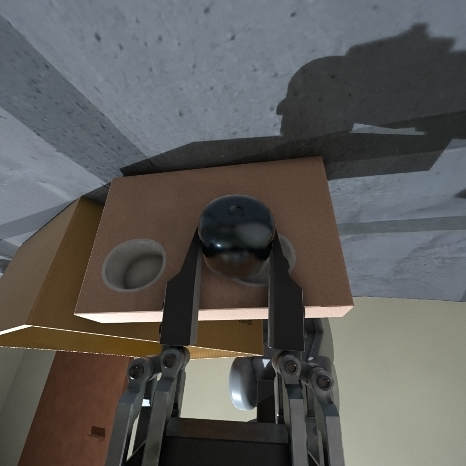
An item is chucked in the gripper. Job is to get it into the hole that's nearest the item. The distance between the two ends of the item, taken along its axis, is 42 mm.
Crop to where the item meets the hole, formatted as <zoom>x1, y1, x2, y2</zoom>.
<zoom>160, 180, 330, 350</zoom>
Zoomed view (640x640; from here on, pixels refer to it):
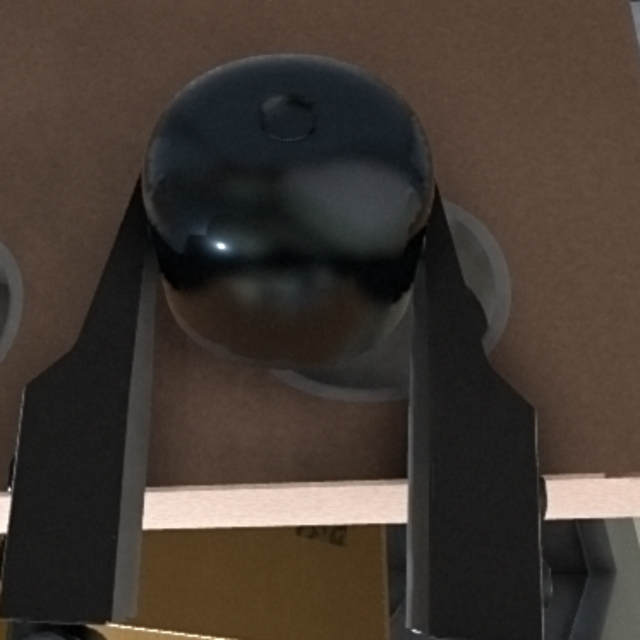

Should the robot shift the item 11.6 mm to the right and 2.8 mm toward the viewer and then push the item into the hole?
Not yet. Swing the item's back end 8 deg to the left, pivoting on its leading end. Then make that move, and slide it straight in.
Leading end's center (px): (288, 271)
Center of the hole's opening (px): (370, 289)
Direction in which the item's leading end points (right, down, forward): [0.01, 0.49, 0.87]
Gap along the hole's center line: 7.7 mm
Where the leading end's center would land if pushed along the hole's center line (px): (294, 291)
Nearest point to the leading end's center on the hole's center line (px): (367, 269)
